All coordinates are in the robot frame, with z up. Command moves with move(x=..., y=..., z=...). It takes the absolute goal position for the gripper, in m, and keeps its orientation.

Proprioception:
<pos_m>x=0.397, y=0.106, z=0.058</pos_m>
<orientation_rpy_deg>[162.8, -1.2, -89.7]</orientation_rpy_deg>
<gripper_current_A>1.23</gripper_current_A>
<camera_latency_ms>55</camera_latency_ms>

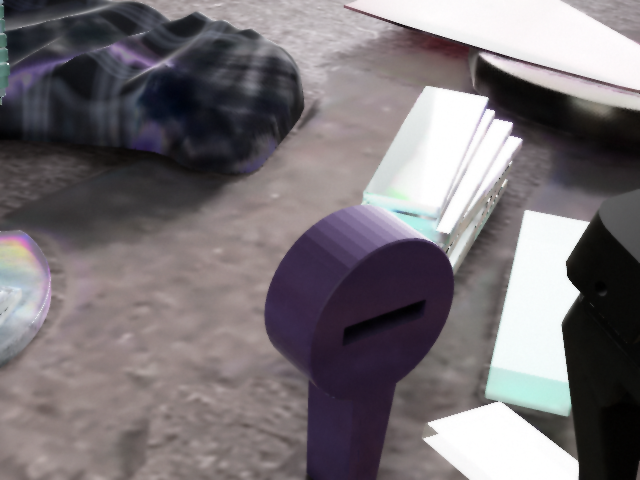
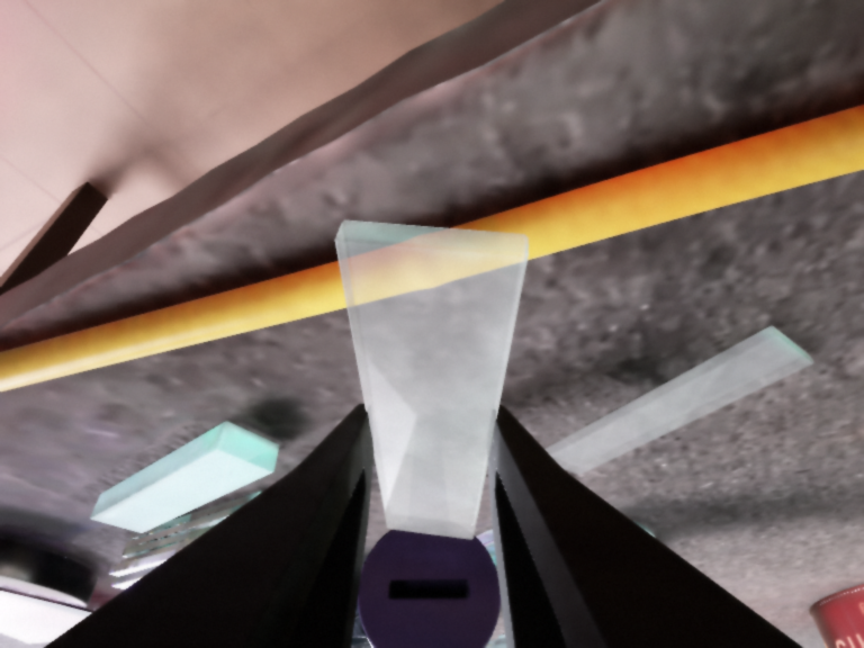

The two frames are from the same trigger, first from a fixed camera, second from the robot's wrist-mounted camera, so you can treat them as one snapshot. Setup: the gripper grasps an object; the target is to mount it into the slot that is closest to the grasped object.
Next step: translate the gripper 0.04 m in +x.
move(x=0.437, y=0.106, z=0.058)
